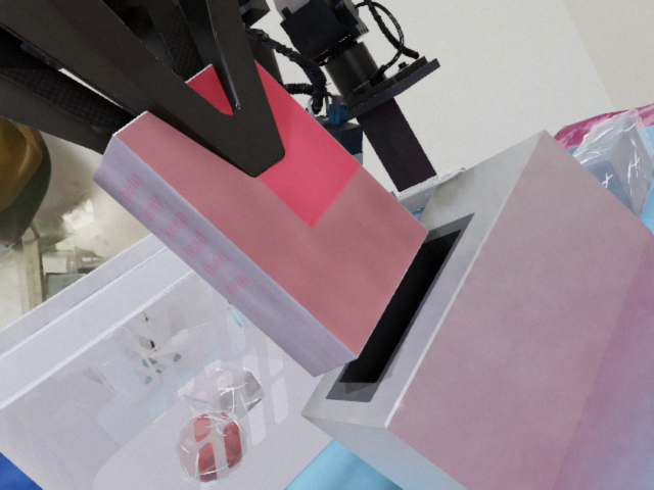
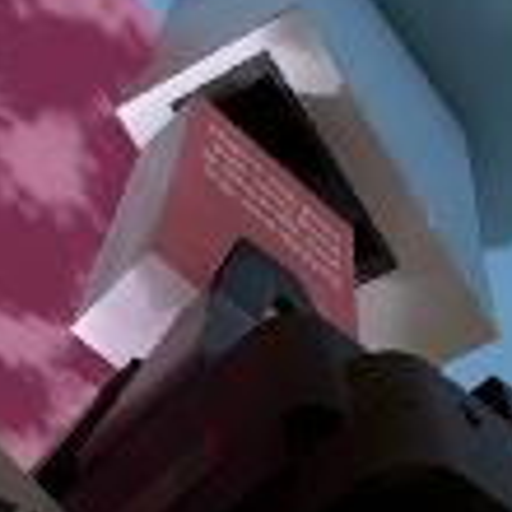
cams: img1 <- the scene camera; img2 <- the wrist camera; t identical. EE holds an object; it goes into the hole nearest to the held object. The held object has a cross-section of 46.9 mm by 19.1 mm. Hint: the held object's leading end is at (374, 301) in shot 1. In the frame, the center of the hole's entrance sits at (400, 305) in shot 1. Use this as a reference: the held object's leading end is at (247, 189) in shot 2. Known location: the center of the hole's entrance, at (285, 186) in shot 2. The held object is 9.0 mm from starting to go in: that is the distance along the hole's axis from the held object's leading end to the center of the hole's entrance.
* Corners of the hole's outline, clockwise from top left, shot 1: (419, 244), (462, 228), (376, 382), (338, 382)
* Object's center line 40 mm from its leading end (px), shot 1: (261, 194)
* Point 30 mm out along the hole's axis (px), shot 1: (316, 237)
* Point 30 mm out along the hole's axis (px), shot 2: (272, 240)
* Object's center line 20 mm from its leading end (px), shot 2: (241, 232)
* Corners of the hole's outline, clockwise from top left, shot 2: (189, 118), (270, 73), (380, 252), (299, 293)
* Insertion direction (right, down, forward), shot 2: [0.09, -0.24, 0.97]
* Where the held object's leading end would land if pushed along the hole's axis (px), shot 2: (251, 175)
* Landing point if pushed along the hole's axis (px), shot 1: (400, 321)
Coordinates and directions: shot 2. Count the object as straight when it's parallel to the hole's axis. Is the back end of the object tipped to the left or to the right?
right
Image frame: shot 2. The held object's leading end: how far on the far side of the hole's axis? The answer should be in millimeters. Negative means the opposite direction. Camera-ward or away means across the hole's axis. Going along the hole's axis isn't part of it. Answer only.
0
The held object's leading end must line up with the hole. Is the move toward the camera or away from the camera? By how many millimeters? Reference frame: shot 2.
0 mm
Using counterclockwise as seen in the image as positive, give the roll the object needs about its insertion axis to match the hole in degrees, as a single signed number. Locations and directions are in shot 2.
-15.4
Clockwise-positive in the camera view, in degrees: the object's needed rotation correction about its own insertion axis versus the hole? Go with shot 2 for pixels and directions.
15.4°
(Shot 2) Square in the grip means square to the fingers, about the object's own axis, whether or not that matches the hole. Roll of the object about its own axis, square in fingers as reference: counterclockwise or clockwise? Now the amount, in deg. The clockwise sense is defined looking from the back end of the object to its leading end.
Counterclockwise, 0.3 deg
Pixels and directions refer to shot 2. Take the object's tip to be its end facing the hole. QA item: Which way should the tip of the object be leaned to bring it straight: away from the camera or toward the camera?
The tip should be leaned 3.0° away from the camera.
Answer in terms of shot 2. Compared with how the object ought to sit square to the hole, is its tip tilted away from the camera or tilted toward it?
Toward it
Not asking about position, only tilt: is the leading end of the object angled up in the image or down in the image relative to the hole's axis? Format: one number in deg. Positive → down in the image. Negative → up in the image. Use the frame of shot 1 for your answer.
4.4
